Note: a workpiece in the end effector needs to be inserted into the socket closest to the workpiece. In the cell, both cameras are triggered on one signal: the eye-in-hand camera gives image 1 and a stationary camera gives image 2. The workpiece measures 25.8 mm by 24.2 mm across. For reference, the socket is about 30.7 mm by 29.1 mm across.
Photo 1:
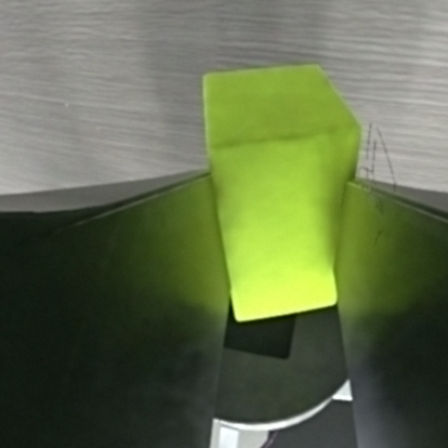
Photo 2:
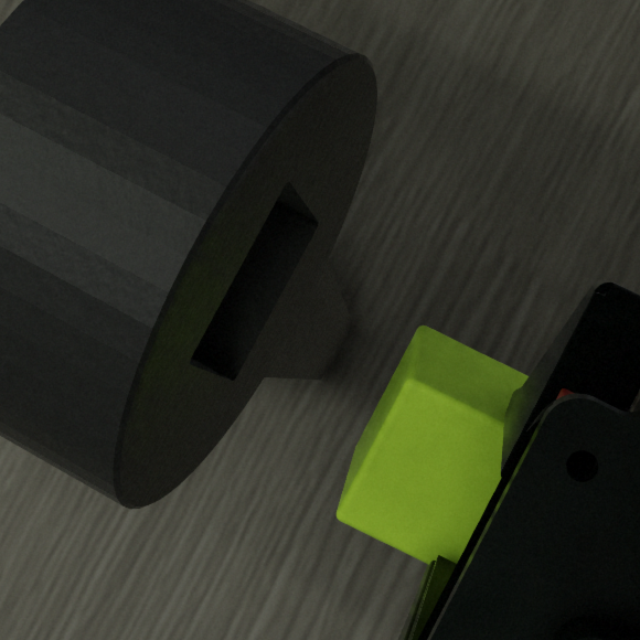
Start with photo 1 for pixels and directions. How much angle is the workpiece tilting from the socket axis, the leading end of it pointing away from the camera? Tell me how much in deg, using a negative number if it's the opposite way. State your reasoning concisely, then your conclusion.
Leading end at (276, 273)
50 mm back along its center line: (273, 98)
If it were straight, that would be at (272, 132)
The difference has a component of 38.2 px farther from the camera
At about 4.02 px/mm, that's 38.2 / 4.02 = 9.5 mm
Its back end leans asin(9.5 / 50) = 11° that way, so its leading end points closer to the camera
Final answer: -11

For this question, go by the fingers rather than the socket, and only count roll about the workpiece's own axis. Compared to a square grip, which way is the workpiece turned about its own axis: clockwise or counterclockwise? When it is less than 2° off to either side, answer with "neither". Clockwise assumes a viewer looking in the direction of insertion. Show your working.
Across its leading end, its midline runs from (229, 279) to (322, 265)
Square in the fingers, that would run from (229, 272) to (324, 272)
So it's rolled about 12° counterclockwise
Final answer: Counterclockwise

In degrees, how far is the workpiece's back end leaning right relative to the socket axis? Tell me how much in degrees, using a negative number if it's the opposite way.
+1

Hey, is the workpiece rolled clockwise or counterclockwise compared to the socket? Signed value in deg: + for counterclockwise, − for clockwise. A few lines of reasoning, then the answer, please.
Across its leading end, its midline runs from (229, 279) to (322, 265)
Matched to the socket, that would run from (231, 265) to (324, 279)
So it's rolled about 22° counterclockwise
Final answer: +22

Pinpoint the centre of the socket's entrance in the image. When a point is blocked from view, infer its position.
(250, 305)

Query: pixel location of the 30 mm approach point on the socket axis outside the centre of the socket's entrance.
(241, 263)

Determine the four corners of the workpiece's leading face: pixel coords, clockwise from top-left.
(224, 242), (310, 230), (337, 305), (236, 322)

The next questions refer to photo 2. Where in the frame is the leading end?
(378, 416)

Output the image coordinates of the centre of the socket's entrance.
(259, 287)

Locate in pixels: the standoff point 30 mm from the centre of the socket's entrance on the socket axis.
(435, 380)

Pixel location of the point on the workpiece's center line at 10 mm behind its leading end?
(439, 446)

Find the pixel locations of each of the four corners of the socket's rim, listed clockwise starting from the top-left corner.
(288, 179), (319, 223), (234, 381), (187, 363)

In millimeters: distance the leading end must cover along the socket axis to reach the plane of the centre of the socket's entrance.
24.9 mm

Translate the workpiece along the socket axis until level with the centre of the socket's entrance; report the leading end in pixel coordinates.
(233, 338)

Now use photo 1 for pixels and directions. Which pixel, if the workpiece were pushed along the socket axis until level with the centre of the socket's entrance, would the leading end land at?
(278, 306)

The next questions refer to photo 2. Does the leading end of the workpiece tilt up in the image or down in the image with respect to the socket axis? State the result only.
Down

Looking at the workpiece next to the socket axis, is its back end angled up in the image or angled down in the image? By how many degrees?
2° up
